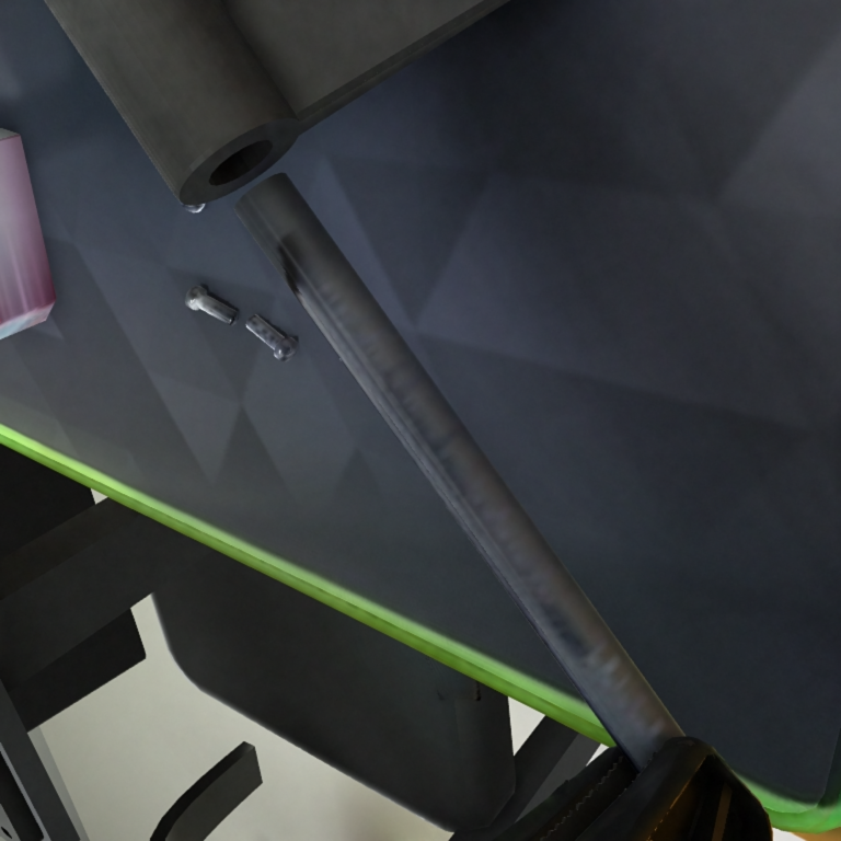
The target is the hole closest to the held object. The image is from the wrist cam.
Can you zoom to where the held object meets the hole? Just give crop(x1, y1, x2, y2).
crop(170, 40, 500, 370)
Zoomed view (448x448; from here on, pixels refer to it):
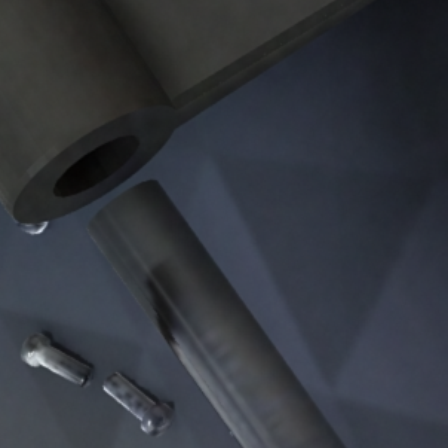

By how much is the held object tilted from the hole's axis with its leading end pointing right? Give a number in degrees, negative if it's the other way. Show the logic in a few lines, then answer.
Leading end at (122, 206)
10 mm back along its center line: (193, 305)
If it were straight, that would be at (189, 308)
The difference has a component of 4.3 px right
At about 12.07 px/mm, that's 4.3 / 12.07 = 0.4 mm
Its rear end leans asin(0.4 / 10) = 2° that way, so its leading end points left
Final answer: -2

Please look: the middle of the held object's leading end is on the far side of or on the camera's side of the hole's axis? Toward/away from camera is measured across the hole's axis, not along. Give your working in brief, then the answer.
Leading end at (122, 206), hole at (96, 166)
Gap along the axis ≈ 2.4 mm
Pushed straight in, it lands at (106, 181)
Its miss has a component of 17.6 px away from the camera
Scale that way ≈ 3.78 px/mm
Offset = 17.6 / 3.78 = 4.7 mm
Final answer: far side
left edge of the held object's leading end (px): (86, 231)
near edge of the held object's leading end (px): (115, 196)
